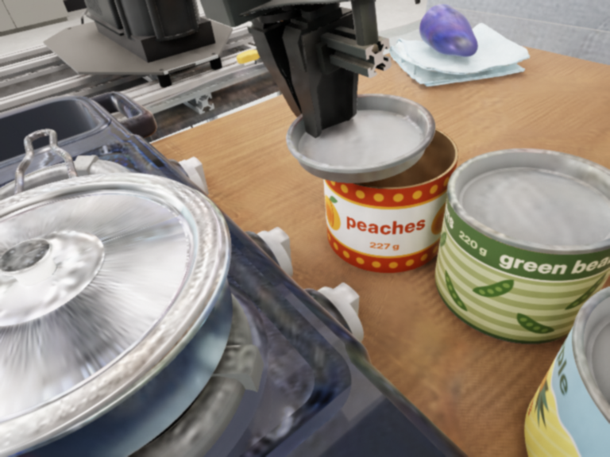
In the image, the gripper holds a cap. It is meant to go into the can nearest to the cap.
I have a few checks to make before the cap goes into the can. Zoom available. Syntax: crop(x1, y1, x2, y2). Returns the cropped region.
crop(240, 0, 570, 330)
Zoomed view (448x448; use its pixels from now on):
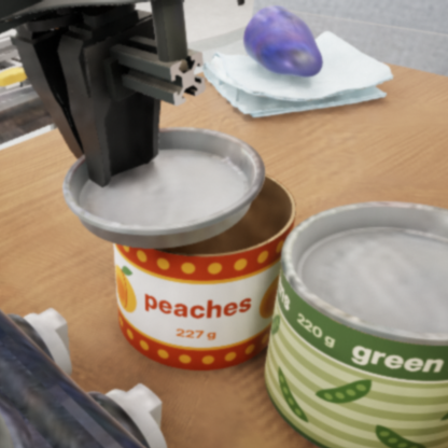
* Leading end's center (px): [162, 196]
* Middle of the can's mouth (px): [201, 204]
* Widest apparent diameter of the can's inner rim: 177 px
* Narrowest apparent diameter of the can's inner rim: 90 px
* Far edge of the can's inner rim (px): [200, 164]
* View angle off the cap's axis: 59°
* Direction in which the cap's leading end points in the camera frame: [0.15, 0.73, 0.66]
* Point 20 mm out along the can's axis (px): [204, 153]

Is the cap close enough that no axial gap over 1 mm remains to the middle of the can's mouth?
No
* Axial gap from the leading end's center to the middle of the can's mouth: 9.2 mm
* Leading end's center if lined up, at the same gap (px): [202, 181]
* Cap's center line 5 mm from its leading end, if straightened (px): [162, 183]
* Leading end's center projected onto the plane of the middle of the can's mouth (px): [162, 219]

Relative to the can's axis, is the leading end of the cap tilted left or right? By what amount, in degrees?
Right, 3°

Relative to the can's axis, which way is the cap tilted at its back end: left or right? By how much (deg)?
Left, 3°

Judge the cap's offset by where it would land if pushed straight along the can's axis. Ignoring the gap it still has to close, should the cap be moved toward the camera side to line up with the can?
No

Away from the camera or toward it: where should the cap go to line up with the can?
Away from it

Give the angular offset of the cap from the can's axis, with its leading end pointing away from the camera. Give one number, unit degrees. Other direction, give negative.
2

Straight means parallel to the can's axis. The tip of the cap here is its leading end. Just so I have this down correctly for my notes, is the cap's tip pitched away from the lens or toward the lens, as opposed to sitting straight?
Away
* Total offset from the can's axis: 16.8 mm
